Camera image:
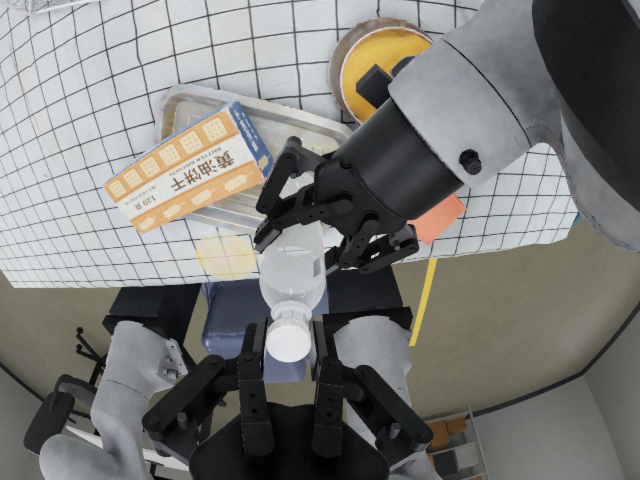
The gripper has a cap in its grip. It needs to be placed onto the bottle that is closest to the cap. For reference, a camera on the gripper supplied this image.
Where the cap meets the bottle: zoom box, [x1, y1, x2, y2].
[220, 280, 320, 380]
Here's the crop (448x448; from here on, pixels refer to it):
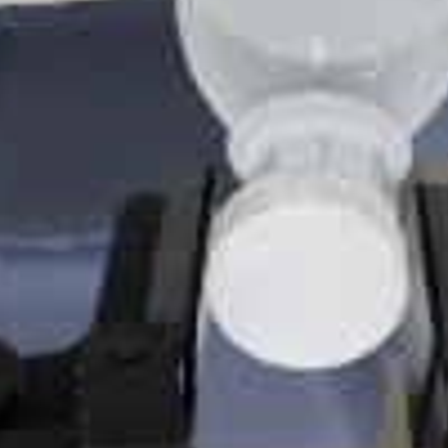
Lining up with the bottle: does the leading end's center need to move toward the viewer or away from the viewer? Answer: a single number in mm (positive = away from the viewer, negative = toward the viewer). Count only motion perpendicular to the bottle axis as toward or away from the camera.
7
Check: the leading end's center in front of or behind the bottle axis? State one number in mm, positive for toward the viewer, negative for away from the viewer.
7
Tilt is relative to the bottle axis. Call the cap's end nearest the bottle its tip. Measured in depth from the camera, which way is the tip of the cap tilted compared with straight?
Away from the camera
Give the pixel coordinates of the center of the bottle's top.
[322, 214]
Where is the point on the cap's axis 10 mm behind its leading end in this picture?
[307, 285]
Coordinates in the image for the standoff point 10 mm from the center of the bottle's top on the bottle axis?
[321, 265]
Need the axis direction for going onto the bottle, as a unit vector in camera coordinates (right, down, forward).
[-0.04, -0.60, 0.80]
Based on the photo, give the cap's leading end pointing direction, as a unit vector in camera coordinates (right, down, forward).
[-0.09, -0.24, 0.97]
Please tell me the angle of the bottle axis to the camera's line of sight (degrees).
54 deg
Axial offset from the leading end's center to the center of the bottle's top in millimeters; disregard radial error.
12 mm
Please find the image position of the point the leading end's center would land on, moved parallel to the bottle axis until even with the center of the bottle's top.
[309, 187]
